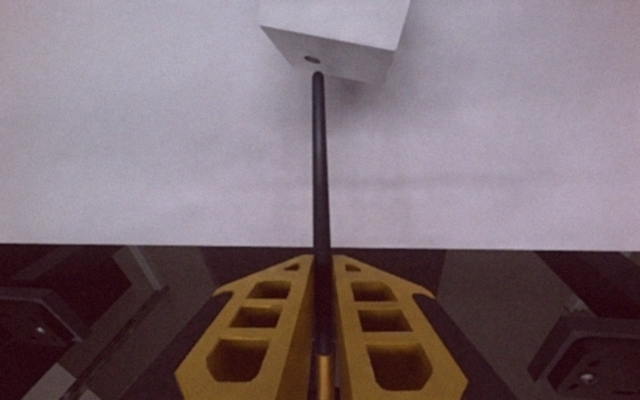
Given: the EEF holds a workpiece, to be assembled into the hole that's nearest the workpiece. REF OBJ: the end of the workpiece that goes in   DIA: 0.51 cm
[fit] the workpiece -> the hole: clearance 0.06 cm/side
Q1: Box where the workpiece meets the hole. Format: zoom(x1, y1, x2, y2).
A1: zoom(260, 50, 360, 150)
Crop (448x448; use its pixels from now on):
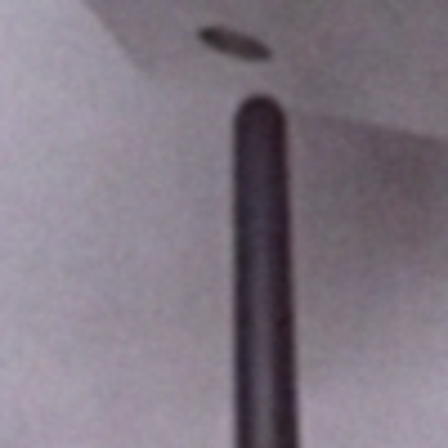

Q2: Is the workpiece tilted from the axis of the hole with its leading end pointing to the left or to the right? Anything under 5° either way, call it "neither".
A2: left

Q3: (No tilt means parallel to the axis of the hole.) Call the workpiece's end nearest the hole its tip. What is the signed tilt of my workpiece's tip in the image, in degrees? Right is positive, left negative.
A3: -15°

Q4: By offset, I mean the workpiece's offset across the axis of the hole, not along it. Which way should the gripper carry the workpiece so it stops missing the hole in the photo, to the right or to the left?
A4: It should carry it to the left.

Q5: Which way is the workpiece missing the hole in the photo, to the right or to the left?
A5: It's missing it to the right.

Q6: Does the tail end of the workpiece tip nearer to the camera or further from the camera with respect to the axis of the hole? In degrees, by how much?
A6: 8° nearer

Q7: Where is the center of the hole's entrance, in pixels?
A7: [235, 45]

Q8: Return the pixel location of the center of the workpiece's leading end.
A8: [258, 97]

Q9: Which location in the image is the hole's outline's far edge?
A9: [232, 57]

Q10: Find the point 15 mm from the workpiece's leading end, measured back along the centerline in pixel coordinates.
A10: [263, 289]

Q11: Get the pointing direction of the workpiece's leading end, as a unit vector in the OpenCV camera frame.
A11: [-0.03, -0.99, -0.11]

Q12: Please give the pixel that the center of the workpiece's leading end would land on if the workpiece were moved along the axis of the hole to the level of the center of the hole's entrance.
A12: [268, 54]

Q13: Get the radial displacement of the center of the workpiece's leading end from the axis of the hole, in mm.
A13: 3
